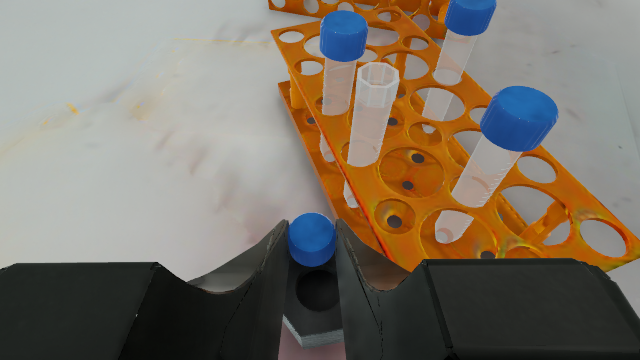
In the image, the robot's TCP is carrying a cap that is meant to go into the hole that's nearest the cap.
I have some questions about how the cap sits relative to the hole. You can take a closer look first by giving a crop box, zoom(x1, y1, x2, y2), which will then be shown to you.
zoom(240, 170, 410, 340)
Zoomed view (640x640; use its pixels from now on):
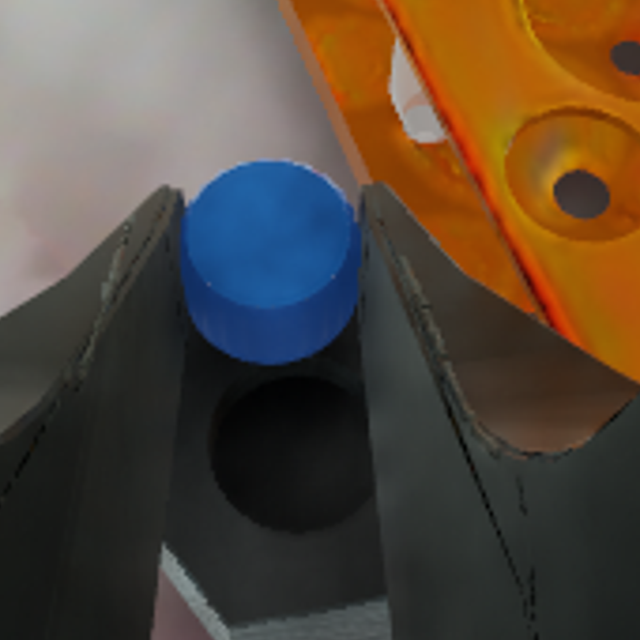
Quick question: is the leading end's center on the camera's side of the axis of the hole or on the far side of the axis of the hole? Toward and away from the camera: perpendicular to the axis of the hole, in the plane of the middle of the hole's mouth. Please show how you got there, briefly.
Leading end at (271, 279), hole at (297, 439)
Gap along the axis ≈ 14.6 mm
Pushed straight in, it lands at (275, 328)
Its miss has a component of 112.0 px away from the camera
Scale that way ≈ 7.59 px/mm
Offset = 112.0 / 7.59 = 14.8 mm
Answer: Far side
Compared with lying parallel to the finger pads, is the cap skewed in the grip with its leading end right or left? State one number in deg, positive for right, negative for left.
0
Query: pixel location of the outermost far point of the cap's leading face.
(267, 201)
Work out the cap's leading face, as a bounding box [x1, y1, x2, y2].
[183, 201, 359, 363]
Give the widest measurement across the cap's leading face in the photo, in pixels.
176 px
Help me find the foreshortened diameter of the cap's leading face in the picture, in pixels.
161 px
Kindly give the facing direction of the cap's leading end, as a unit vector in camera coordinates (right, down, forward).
[0.01, 0.59, 0.80]
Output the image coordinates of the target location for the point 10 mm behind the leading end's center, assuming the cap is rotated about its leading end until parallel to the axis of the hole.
(268, 241)
